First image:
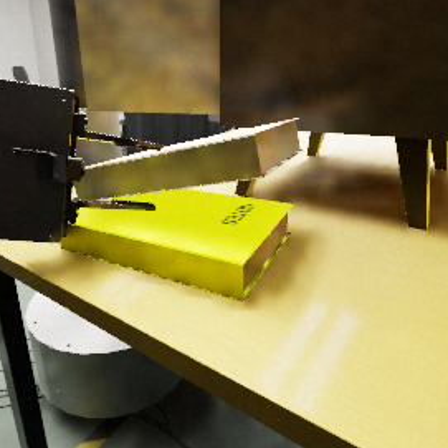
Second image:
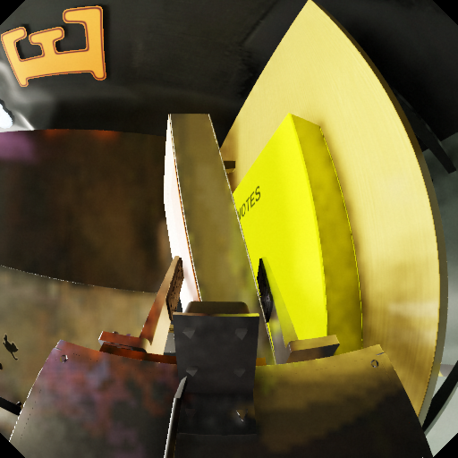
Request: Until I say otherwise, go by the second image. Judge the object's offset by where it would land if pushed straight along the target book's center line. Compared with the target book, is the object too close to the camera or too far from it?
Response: Too far

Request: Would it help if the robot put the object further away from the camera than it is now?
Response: No

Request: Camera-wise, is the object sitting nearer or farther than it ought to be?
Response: farther

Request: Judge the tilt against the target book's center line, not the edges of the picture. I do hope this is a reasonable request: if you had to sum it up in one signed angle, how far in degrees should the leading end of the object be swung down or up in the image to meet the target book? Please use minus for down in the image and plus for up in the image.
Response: -14°

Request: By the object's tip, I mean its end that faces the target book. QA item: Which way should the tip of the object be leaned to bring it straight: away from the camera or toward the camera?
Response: The tip should be leaned 2° toward the camera.
